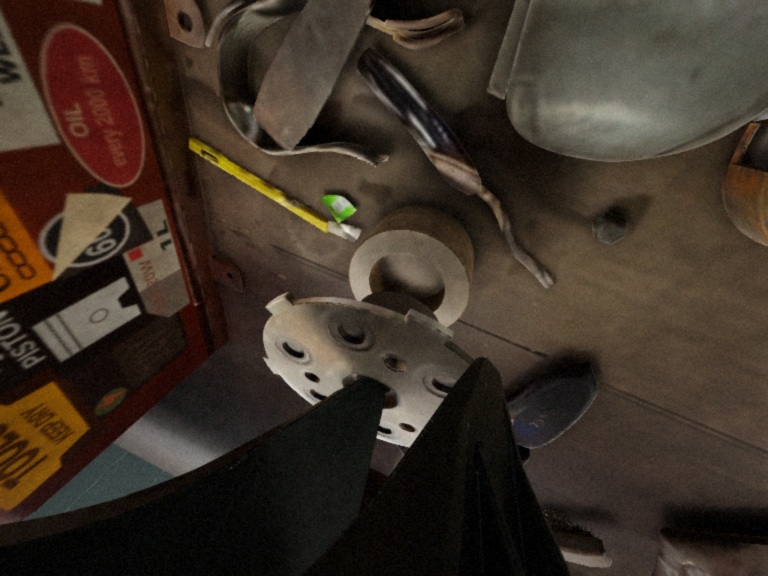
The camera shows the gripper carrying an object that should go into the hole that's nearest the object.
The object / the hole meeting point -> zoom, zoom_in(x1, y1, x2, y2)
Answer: zoom_in(300, 200, 540, 440)
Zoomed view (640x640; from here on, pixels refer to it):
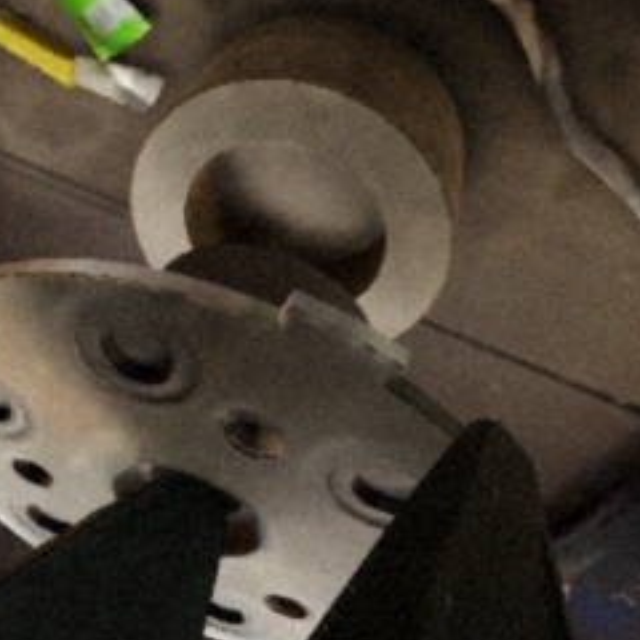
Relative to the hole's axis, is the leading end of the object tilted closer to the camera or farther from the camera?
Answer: closer
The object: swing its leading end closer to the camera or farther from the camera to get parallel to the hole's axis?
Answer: farther
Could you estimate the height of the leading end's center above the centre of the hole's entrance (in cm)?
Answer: 3.81 cm
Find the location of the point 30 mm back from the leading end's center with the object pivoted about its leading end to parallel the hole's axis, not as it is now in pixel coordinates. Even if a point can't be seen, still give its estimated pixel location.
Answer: (214, 438)
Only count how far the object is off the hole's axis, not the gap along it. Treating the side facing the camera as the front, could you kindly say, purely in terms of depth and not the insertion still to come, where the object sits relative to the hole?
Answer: In front of it
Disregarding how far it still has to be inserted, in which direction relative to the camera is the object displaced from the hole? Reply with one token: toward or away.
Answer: toward
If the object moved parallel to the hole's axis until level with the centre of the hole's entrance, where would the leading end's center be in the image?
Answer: (300, 231)
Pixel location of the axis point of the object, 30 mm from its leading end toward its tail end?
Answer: (210, 450)
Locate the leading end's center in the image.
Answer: (259, 328)
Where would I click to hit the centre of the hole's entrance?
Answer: (281, 234)
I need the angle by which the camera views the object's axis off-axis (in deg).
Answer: 51°
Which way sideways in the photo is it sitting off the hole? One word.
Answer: right
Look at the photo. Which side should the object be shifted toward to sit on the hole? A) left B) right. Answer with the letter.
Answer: A
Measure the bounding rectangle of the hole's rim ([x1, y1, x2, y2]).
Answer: [184, 140, 385, 315]
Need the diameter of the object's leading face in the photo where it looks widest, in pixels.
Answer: 231 px
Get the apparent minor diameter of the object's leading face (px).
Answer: 147 px
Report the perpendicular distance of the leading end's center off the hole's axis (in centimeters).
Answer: 0.52 cm
